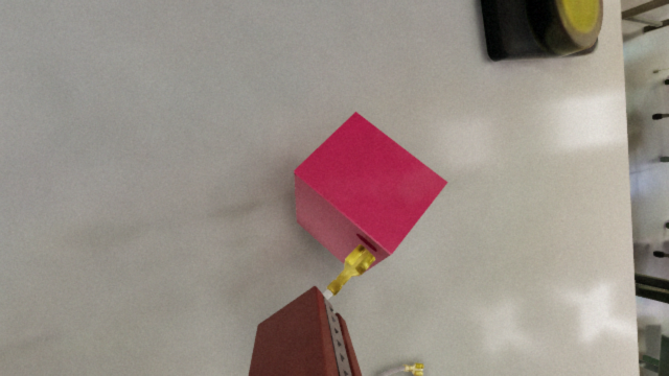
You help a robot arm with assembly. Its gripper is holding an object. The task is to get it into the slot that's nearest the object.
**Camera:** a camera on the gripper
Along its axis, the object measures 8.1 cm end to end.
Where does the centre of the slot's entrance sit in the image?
[366, 242]

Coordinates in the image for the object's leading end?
[368, 250]

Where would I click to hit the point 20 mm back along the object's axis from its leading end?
[328, 297]

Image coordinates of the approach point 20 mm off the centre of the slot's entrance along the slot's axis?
[326, 290]

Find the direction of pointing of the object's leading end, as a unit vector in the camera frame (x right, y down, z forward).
[0.64, -0.60, 0.48]

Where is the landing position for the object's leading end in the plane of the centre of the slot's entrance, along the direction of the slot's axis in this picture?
[371, 246]

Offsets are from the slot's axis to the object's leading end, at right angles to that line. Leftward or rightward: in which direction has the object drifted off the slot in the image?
Rightward

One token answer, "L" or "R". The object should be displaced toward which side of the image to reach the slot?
L

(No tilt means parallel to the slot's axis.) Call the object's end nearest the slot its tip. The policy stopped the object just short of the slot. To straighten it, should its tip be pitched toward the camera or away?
Its tip should be pitched toward the camera.

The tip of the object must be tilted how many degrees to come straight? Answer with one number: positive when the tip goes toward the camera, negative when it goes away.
+9°

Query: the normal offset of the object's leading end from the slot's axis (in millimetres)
2.0 mm
